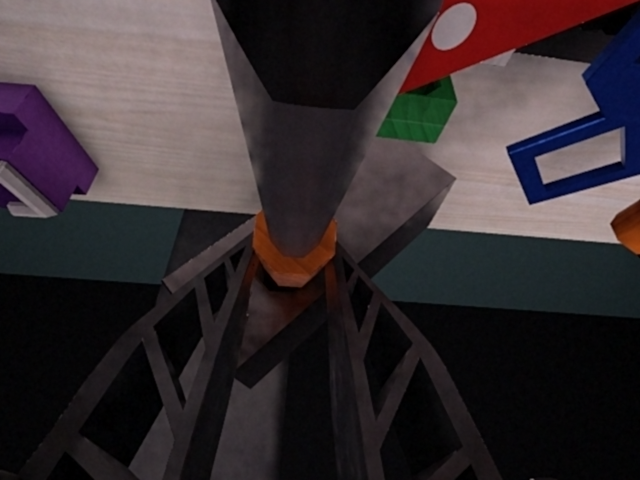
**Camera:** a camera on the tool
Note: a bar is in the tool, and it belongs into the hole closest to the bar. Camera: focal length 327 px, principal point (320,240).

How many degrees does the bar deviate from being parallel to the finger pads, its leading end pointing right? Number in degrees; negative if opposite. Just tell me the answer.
0

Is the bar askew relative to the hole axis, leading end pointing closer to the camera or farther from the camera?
farther

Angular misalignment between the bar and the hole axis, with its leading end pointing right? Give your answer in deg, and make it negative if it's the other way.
-1

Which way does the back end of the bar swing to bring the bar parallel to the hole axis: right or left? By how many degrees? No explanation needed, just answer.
1 deg left
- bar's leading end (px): (292,260)
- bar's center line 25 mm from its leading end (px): (294,245)
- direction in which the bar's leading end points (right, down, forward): [-0.10, 0.20, 0.97]
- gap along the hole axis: 4.0 mm
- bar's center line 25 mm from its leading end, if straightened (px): (288,216)
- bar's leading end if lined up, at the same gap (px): (283,260)
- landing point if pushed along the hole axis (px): (292,265)
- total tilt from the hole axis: 19 deg
